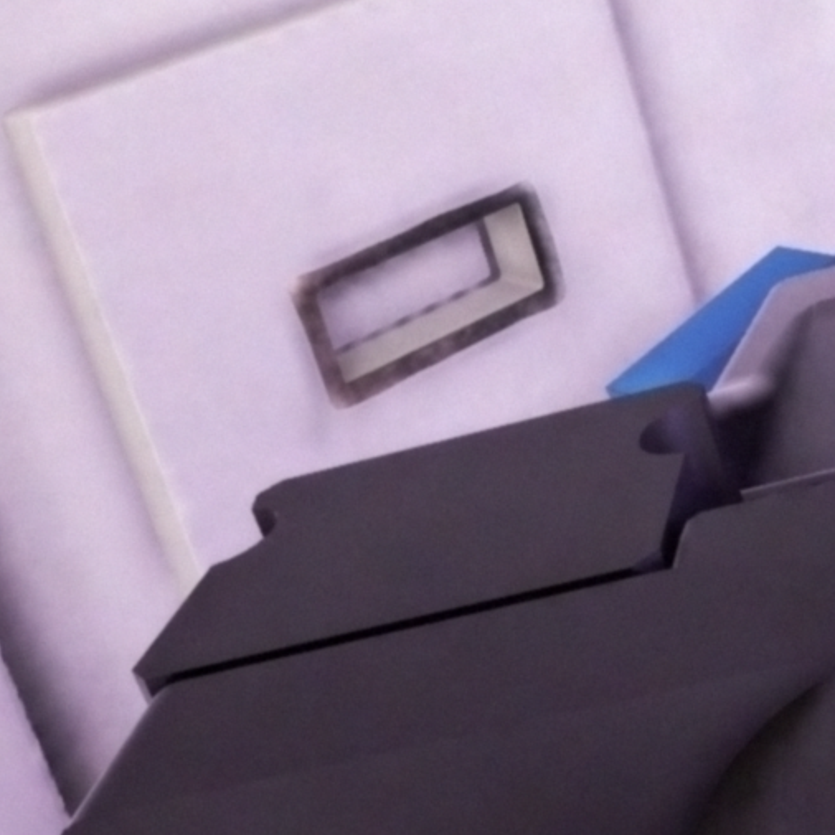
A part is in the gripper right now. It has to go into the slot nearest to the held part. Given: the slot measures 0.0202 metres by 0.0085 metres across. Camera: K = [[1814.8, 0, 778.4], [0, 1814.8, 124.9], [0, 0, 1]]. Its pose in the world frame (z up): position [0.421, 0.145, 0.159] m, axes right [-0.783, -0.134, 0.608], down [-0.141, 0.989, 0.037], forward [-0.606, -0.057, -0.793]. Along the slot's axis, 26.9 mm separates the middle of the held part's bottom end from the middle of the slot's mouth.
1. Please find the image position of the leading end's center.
(711, 349)
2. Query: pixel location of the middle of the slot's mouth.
(436, 290)
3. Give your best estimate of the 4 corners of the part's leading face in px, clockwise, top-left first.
(604, 387), (777, 245), (811, 314), (642, 459)
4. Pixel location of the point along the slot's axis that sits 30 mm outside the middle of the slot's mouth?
(631, 336)
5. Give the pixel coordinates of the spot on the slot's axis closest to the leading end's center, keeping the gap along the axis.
(607, 331)
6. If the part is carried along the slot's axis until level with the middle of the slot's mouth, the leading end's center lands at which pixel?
(533, 307)
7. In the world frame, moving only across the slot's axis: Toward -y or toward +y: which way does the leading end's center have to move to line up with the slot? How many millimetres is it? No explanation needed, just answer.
1 mm -y
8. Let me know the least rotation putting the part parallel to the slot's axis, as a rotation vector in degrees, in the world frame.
[0, 0, 0]
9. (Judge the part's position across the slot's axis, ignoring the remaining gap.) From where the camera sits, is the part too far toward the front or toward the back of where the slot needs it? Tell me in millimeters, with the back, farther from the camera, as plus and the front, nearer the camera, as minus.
+9 mm
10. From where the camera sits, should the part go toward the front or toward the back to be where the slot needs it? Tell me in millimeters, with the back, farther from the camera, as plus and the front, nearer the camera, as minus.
-9 mm
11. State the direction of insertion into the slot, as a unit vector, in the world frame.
[0.00, 0.00, -1.00]
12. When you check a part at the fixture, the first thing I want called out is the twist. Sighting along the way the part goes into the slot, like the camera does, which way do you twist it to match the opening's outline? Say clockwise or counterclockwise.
clockwise
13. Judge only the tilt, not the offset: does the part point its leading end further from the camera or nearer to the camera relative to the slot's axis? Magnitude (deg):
1 degree nearer
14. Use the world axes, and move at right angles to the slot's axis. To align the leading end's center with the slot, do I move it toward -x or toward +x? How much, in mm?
9 mm +x
